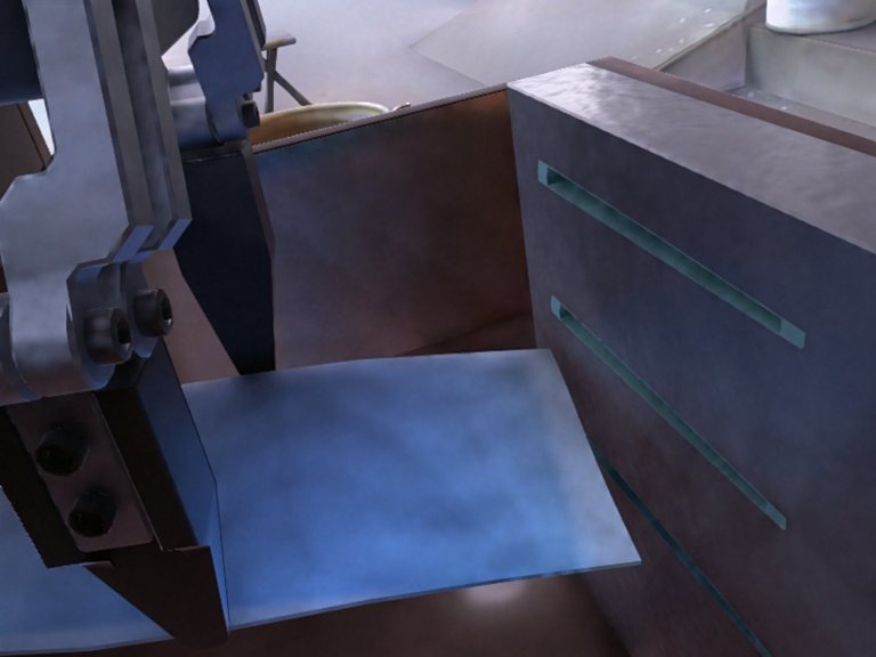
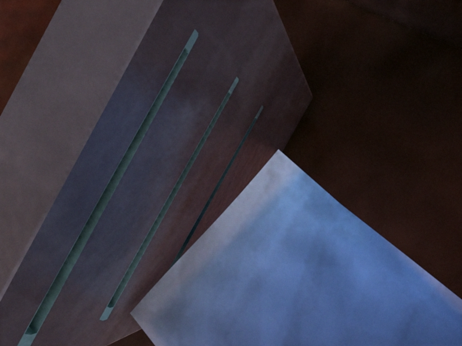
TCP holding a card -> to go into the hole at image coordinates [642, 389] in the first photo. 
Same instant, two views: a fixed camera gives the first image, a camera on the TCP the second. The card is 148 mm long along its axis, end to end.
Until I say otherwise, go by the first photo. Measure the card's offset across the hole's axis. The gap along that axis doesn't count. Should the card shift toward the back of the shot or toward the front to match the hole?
Toward the front

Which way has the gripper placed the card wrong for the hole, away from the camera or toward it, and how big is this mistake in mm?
Away from the camera, 11.6 mm.

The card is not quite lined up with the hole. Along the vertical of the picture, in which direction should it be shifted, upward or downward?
Upward

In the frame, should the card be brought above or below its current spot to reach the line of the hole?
Above

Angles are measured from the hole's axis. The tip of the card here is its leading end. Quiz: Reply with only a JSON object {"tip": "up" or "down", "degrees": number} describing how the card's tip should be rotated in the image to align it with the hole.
{"tip": "up", "degrees": 13}

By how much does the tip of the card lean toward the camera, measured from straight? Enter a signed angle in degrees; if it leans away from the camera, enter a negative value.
8°

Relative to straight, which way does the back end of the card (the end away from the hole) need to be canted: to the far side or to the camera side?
Camera side

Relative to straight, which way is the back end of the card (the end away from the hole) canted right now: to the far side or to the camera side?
Far side
